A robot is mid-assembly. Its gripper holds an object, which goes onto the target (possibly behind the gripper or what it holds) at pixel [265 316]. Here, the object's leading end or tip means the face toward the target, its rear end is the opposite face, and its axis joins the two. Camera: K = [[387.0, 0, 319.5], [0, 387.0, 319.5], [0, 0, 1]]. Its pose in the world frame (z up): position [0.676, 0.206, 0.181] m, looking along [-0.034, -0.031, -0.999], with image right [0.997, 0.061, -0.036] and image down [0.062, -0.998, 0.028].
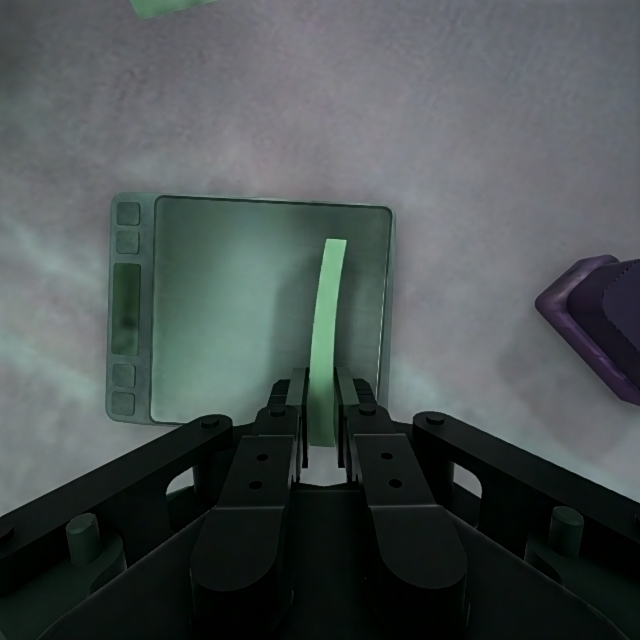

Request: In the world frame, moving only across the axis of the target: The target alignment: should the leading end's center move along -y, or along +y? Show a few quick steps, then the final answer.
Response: Move right ≈ -25.5 mm, along [1.00, 0.06, 0.00]
Move toward the bottom of the picture ≈ -8.7 mm, along [0.06, -1.00, 0.00]
y: -25.5 × 0.06 + -8.7 × -1.0 = 7.2 mm
Answer: +y
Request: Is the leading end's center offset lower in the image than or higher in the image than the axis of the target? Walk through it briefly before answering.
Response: Leading end at [325, 338], target at [265, 316]
Gap along the axis ≈ 5.7 mm
Pushed straight on, it lands at [325, 337]
Its miss has a component of 20.3 px toward the bottom of the picture
Scale that way ≈ 2.35 px/mm
Offset = 20.3 / 2.35 = 8.6 mm
Answer: lower
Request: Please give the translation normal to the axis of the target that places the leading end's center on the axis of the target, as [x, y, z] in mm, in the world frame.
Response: [-26.0, 7.1, 0.0]
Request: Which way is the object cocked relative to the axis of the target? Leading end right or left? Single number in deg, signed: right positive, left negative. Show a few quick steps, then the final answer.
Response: Leading end at [325, 338]
10 mm back along its center line: [325, 341]
If it were straight, that would be at [324, 340]
The difference has a component of 1.1 px right
At about 2.6 px/mm, that's 1.1 / 2.6 = 0.4 mm
Its rear end leans asin(0.4 / 10) = 2° that way, so its leading end points left
Answer: -2
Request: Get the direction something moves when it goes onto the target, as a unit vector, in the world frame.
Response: [0.00, 0.00, -1.00]
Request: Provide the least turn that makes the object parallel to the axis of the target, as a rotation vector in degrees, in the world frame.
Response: [-4, -3, 0]
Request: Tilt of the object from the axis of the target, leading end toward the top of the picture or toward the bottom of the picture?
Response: up
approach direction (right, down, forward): [0.04, -0.03, 1.00]
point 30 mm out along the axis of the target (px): [250, 318]
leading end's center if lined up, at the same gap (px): [263, 317]
